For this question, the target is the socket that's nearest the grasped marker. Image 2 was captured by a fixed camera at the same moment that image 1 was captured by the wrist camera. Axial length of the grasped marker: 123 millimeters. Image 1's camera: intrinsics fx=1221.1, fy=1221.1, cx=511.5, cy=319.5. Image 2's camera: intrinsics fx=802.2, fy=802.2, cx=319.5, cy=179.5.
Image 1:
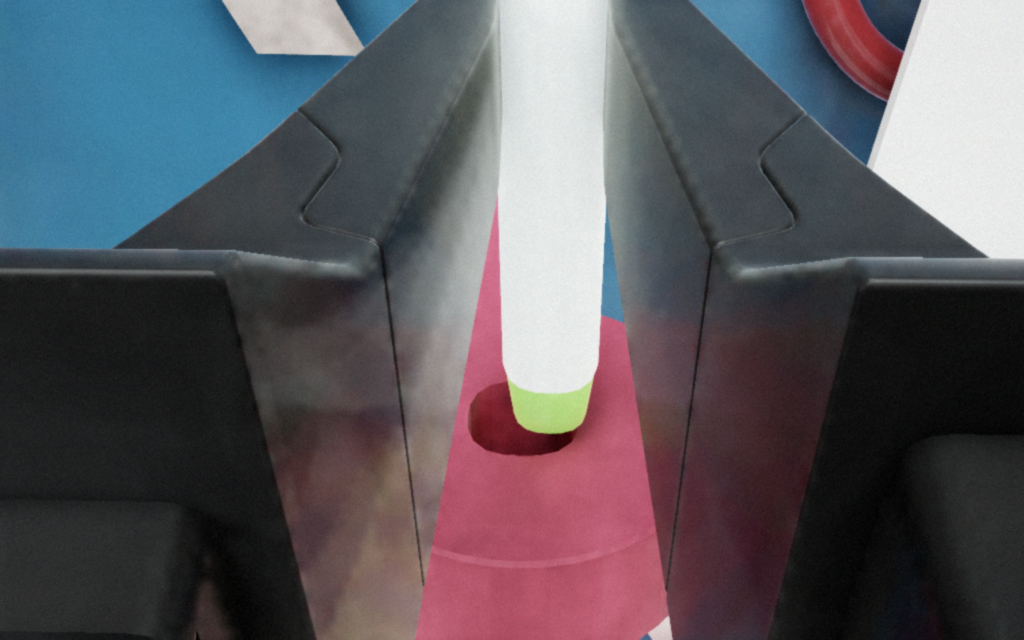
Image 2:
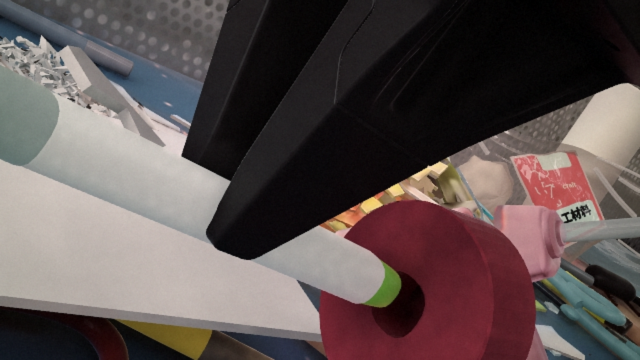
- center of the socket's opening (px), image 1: [523, 417]
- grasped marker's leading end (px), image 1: [549, 409]
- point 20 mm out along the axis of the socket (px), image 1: [521, 292]
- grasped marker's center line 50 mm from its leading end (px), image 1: [553, 82]
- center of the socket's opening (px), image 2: [397, 304]
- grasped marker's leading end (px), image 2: [385, 287]
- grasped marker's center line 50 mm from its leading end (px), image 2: [243, 223]
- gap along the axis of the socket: 3.0 mm
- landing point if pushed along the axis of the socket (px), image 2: [392, 288]
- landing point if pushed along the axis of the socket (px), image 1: [549, 427]
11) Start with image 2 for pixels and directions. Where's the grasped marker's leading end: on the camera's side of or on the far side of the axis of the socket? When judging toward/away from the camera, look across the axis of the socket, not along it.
far side
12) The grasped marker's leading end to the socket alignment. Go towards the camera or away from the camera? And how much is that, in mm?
towards, 2.1 mm
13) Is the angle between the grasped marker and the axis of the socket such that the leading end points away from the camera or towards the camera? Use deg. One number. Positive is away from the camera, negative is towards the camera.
4
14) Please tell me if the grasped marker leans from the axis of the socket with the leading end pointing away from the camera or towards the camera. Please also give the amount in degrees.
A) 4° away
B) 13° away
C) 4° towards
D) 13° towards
A
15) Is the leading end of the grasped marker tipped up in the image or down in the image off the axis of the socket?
down
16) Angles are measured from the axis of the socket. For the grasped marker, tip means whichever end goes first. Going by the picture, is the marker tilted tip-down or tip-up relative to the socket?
tip-down
